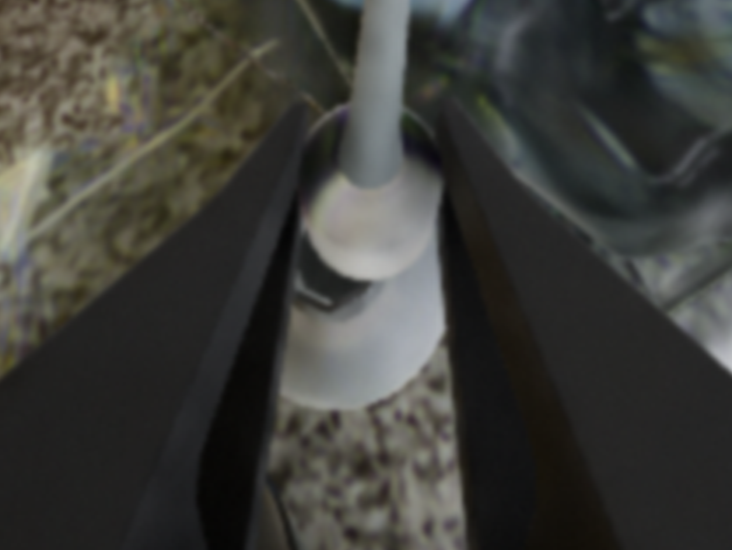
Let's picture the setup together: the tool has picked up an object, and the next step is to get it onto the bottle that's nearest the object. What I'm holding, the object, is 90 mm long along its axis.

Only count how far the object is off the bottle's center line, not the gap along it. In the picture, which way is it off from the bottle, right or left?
right
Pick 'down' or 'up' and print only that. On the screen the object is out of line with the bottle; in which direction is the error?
up
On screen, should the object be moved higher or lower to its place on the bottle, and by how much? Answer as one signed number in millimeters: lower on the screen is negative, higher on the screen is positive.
-7.3 mm
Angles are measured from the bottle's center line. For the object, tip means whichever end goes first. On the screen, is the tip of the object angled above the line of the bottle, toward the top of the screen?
No
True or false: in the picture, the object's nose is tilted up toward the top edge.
False
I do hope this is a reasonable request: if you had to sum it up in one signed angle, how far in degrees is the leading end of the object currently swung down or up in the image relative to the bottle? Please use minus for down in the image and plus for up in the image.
-11°
